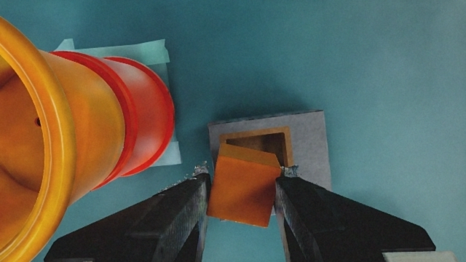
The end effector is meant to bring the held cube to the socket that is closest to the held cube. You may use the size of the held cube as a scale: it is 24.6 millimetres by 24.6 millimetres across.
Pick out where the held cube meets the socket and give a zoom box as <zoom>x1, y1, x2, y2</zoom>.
<zoom>160, 90, 330, 260</zoom>
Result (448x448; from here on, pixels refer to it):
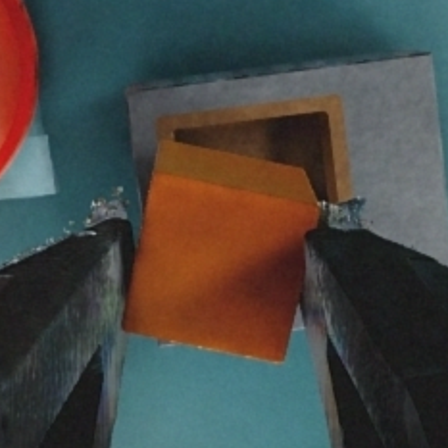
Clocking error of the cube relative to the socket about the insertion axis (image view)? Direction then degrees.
CW 19 deg
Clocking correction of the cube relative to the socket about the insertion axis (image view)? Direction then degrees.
CCW 19 deg
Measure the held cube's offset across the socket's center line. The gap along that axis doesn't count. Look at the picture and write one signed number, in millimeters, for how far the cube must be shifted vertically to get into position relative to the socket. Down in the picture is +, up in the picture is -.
-3 mm
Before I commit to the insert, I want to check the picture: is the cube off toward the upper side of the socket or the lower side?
It's off toward the lower side in the picture.
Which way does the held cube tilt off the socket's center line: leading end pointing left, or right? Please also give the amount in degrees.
right, 1 degree
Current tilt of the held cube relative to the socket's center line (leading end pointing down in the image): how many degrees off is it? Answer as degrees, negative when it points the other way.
-5
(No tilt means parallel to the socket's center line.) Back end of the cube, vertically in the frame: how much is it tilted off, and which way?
5°, down
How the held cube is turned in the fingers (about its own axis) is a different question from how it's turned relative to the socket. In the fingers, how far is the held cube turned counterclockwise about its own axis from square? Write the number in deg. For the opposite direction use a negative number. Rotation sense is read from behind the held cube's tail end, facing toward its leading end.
-15
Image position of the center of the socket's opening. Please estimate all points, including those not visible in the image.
[258, 197]
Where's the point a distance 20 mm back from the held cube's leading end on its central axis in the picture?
[219, 259]
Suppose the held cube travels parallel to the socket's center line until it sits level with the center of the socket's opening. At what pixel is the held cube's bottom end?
[215, 214]
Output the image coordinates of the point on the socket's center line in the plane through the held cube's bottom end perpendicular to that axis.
[262, 205]
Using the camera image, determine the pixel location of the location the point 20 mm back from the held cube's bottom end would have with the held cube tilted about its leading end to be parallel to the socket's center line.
[221, 248]
